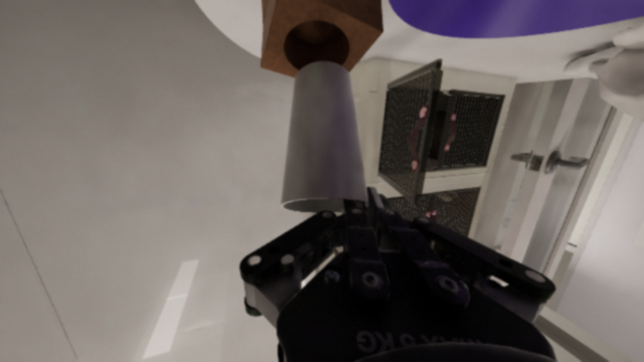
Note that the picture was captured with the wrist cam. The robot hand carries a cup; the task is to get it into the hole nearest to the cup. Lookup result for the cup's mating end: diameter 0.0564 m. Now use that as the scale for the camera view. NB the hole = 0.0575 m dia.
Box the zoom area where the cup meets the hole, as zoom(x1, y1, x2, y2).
zoom(210, 0, 490, 280)
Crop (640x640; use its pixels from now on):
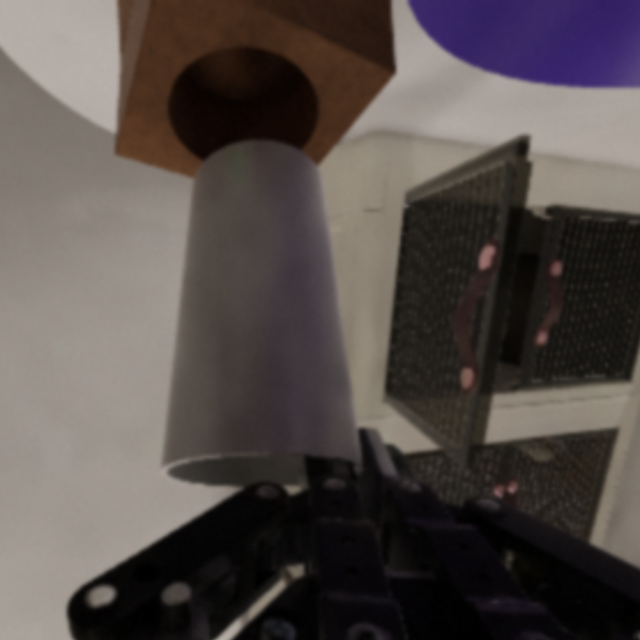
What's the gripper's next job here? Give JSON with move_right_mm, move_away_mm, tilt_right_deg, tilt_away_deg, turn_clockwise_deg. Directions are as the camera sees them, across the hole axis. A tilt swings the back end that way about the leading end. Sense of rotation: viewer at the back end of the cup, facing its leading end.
{"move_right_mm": -5.5, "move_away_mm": -11.5, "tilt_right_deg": 0, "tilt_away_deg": 6, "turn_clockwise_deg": 0}
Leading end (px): (257, 194)
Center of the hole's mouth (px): (243, 118)
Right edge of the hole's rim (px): (318, 118)
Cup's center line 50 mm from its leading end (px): (259, 306)
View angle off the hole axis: 47°
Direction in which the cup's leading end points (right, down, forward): [-0.01, -0.96, 0.29]
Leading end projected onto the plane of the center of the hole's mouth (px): (257, 141)
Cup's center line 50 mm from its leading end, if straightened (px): (258, 312)
